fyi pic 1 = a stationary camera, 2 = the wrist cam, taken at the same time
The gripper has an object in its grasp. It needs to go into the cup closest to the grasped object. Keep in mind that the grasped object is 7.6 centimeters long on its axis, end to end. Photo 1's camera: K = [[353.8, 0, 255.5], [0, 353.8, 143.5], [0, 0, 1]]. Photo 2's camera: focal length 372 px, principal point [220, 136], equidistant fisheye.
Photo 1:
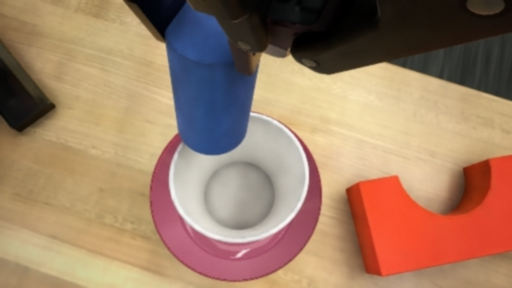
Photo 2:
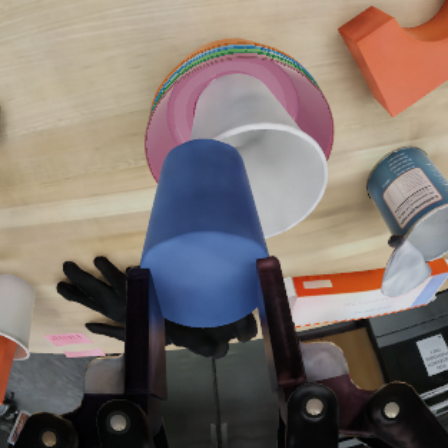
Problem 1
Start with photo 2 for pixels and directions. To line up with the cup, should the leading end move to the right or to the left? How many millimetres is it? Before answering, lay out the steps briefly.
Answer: Leading end at [203, 175], cup at [254, 191]
Gap along the axis ≈ 6.4 mm
Pushed straight in, it lands at [203, 167]
Its miss has a component of 46.8 px to the left
Scale that way ≈ 2.0 px/mm
Offset = 46.8 / 2.0 = 23.4 mm
Final answer: right, 23.4 mm
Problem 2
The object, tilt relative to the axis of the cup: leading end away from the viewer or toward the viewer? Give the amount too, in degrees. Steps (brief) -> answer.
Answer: If it were straight, the object would be seen about 38° from end-on
It's seen about 25° from end-on
Its back end leans 38 - 25 = 13° toward the viewer, so its leading end points away from the viewer
Final answer: away, 13°
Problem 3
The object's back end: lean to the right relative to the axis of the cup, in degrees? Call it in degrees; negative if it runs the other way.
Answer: 1
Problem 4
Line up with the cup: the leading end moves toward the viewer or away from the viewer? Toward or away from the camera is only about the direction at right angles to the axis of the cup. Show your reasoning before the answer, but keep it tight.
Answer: Leading end at [203, 175], cup at [254, 191]
Gap along the axis ≈ 6.4 mm
Pushed straight in, it lands at [203, 167]
Its miss has a component of 32.0 px toward the viewer
Scale that way ≈ 1.55 px/mm
Offset = 32.0 / 1.55 = 20.6 mm
Final answer: away
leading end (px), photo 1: [212, 125]
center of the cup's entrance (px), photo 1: [239, 173]
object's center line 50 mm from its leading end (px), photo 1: [215, 68]
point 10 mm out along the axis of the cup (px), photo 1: [239, 169]
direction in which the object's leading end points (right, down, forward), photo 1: [-0.13, 0.47, 0.87]
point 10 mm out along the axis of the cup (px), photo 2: [257, 204]
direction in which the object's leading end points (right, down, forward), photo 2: [-0.07, -0.33, 0.94]
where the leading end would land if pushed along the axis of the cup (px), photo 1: [213, 129]
